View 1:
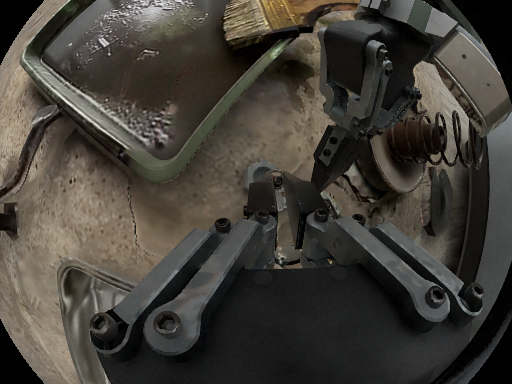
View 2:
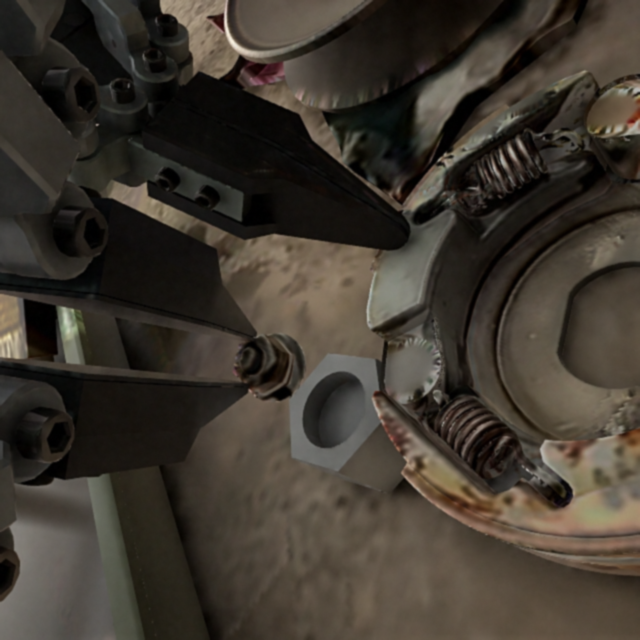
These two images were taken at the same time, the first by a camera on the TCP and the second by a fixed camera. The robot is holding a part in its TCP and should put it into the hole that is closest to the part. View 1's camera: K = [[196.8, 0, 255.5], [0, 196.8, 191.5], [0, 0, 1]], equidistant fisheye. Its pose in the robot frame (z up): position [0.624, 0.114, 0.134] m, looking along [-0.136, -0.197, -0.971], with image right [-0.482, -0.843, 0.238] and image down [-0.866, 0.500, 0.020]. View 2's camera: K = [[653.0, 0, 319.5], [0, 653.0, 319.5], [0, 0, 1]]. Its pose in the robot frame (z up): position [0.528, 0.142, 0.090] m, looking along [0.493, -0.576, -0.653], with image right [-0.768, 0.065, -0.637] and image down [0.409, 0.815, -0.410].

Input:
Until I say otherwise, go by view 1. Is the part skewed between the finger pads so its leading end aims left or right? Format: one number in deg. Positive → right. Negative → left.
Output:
-5

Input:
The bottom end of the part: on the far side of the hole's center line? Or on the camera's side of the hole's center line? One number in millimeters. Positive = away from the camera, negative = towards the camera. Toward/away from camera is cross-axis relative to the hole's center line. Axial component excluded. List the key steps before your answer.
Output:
View 1: leading end at (275, 178), hole at (263, 177)
View 2: leading end at (275, 367), hole at (332, 408)
Let g be the gap along the axis, d the offset away from view 1's camera, and s the offset downward in view 1
s ≈ 2.3 mm
In view 1 it looks 7.7 mm out along the axis: 0.28 g + 0.96 d - 0.02 s = 7.7
In view 2 it looks 14.6 mm out along the axis: 0.7 g + 0.25 d - 0.67 s = 14.6
Solving: g = 22.5 mm, d = 1.5 mm
=> +1.5

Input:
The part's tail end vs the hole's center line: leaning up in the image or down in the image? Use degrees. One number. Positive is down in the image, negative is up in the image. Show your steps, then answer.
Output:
Leading end at (275, 178)
10 mm back along its center line: (277, 183)
If it were straight, that would be at (280, 178)
The difference has a component of 4.5 px down in the image
At about 1.51 px/mm, that's 4.5 / 1.51 = 3.0 mm
Its tail end leans asin(3.0 / 10) = 17° that way, so its leading end points up in the image
=> +17

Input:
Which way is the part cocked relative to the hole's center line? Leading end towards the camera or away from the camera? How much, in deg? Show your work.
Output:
Leading end at (275, 178)
10 mm back along its center line: (277, 183)
If it were straight, that would be at (280, 178)
The difference has a component of 3.0 px towards the camera
At about 1.41 px/mm, that's 3.0 / 1.41 = 2.1 mm
Its tail end leans asin(2.1 / 10) = 12° that way, so its leading end points away from the camera
=> away, 12°
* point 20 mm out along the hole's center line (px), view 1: (271, 176)
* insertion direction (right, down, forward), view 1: [-0.24, -0.02, 0.97]
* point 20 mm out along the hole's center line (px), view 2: (274, 378)
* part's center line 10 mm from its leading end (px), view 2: (251, 360)
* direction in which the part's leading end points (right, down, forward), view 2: [0.42, 0.22, 0.88]
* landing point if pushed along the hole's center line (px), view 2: (341, 403)
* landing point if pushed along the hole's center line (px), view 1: (265, 180)
